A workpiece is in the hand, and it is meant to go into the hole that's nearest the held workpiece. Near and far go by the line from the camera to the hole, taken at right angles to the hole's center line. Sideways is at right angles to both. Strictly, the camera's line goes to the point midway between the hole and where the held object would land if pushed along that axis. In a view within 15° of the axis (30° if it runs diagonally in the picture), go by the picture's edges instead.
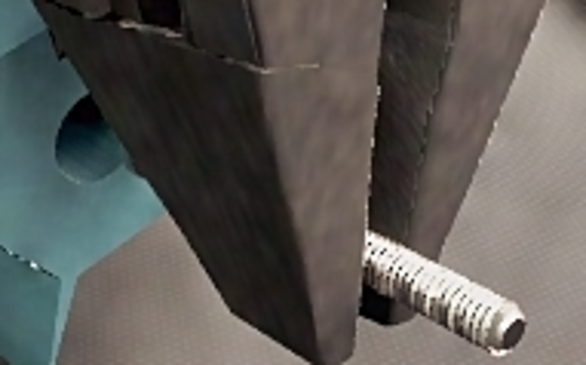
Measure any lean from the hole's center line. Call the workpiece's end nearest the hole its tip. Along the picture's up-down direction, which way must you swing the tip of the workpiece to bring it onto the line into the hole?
Upward
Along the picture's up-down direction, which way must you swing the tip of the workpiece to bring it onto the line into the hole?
Upward
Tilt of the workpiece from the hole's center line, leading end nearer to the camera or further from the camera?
Further
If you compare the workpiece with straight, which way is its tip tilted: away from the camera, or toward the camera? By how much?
Away from the camera, 2 degrees
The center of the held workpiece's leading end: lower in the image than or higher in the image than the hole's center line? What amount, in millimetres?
Higher, 2.1 mm
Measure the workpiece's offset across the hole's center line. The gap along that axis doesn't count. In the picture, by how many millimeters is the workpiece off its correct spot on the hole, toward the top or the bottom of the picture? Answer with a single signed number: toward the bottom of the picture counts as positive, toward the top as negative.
-2.1 mm
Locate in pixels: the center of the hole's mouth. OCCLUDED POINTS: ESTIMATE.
(97, 135)
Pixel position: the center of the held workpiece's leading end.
(141, 136)
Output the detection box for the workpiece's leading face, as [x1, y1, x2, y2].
[111, 101, 170, 171]
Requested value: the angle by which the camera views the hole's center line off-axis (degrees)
45 degrees
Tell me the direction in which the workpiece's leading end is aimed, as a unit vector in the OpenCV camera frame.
[-0.60, -0.33, 0.73]
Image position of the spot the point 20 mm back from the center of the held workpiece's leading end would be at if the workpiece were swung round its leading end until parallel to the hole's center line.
(290, 226)
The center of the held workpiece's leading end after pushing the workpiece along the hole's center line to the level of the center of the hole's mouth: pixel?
(109, 117)
